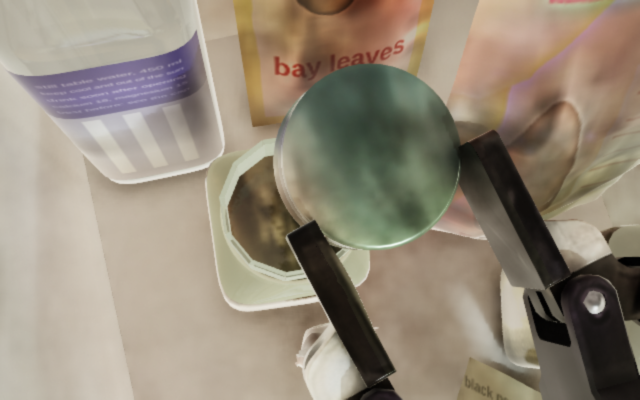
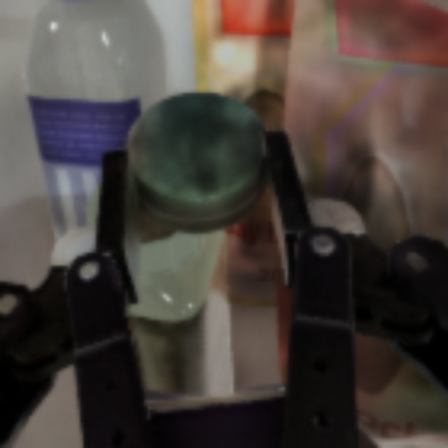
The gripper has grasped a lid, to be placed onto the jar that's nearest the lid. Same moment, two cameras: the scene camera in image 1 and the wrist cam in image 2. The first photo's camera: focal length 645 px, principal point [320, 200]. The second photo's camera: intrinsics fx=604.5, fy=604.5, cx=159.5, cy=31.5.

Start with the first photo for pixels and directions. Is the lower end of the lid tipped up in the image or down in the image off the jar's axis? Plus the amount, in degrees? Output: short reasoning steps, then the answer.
Lower end at [358, 162]
10 mm back along its center line: [368, 159]
If it were straight, that would be at [363, 151]
The difference has a component of 7.4 px down in the image
At about 3.98 px/mm, that's 7.4 / 3.98 = 1.9 mm
Its back end leans asin(1.9 / 10) = 11° that way, so its lower end points up in the image
Final answer: up, 11°
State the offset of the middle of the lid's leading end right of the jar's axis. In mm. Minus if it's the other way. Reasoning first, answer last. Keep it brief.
Lower end at [358, 162], jar at [292, 204]
Gap along the axis ≈ 10.1 mm
Pushed straight on, it lands at [353, 171]
Its miss has a component of 60.9 px right
Scale that way ≈ 3.68 px/mm
Offset = 60.9 / 3.68 = 16.5 mm
Final answer: 16.5
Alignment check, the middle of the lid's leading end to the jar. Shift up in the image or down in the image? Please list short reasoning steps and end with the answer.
Lower end at [358, 162], jar at [292, 204]
Gap along the axis ≈ 10.1 mm
Pushed straight on, it lands at [353, 171]
Its miss has a component of 33.4 px up in the image
Scale that way ≈ 3.6 px/mm
Offset = 33.4 / 3.6 = 9.3 mm
Final answer: down
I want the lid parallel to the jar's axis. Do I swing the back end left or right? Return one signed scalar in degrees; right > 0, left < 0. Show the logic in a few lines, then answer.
Lower end at [358, 162]
10 mm back along its center line: [368, 159]
If it were straight, that would be at [363, 151]
The difference has a component of 4.0 px right
At about 4.09 px/mm, that's 4.0 / 4.09 = 1.0 mm
Its back end leans asin(1.0 / 10) = 6° that way, so its lower end points left
Final answer: -6
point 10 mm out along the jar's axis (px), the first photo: [293, 196]
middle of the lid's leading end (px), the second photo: [198, 173]
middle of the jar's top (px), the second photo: [143, 203]
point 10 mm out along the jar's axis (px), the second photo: [139, 179]
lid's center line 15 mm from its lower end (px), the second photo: [195, 141]
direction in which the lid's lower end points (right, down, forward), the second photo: [0.10, 0.79, 0.60]
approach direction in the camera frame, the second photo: [0.10, 0.90, 0.42]
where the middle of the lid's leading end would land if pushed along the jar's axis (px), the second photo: [200, 198]
